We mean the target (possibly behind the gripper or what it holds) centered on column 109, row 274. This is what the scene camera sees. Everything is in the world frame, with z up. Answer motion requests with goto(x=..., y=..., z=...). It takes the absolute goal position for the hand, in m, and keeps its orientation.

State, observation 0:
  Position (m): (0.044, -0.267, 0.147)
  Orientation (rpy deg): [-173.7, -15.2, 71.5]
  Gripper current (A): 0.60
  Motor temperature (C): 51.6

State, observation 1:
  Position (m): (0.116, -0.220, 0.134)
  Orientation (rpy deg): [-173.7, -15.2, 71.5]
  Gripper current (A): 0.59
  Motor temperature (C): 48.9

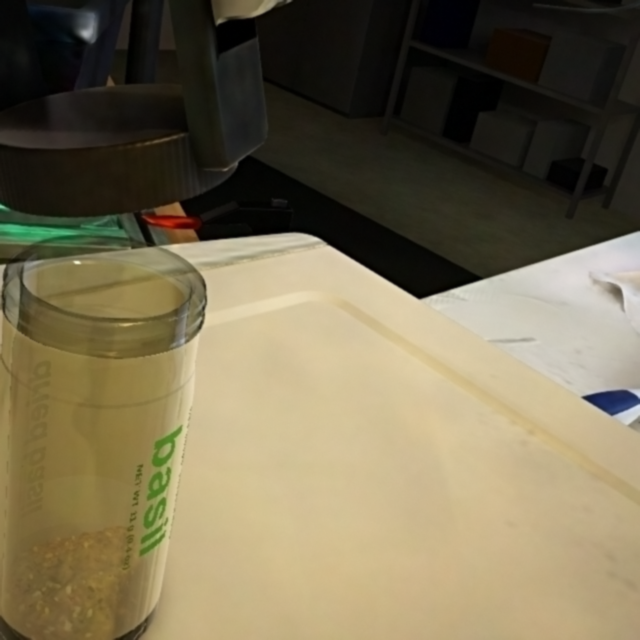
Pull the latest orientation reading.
[-173.7, -15.2, 71.5]
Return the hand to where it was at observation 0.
goto(x=0.044, y=-0.267, z=0.147)
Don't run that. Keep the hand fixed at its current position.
goto(x=0.116, y=-0.220, z=0.134)
